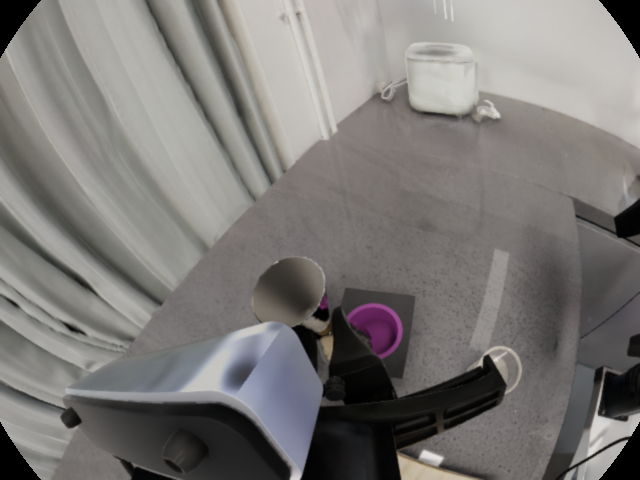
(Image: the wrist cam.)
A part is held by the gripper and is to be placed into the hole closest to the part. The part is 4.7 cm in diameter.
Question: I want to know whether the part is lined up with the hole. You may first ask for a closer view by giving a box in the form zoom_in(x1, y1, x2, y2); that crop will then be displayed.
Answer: zoom_in(240, 230, 470, 460)
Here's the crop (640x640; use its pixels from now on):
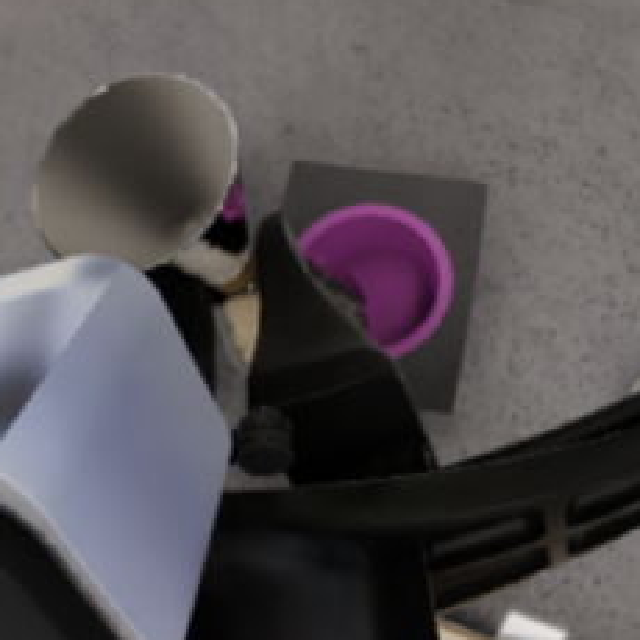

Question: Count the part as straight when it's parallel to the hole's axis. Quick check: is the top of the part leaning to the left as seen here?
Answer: Yes.

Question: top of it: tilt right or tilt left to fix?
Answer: right

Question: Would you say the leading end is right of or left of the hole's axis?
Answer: left

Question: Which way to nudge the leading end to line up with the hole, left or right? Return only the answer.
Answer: right

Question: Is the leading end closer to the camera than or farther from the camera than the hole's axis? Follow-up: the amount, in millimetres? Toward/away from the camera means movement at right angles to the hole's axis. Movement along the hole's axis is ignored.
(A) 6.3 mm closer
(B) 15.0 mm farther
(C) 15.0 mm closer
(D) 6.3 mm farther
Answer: C

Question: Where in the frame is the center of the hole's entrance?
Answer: (366, 280)

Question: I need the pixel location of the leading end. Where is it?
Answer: (294, 323)

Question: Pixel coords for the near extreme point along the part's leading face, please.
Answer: (314, 391)

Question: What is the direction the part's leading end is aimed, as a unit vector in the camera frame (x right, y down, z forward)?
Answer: [0.35, 0.59, 0.73]

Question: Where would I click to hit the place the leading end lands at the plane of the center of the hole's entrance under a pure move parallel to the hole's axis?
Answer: (304, 342)

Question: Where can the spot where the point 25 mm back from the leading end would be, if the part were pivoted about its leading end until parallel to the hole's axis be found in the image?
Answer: (281, 298)

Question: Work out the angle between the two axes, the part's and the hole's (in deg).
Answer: 7.1
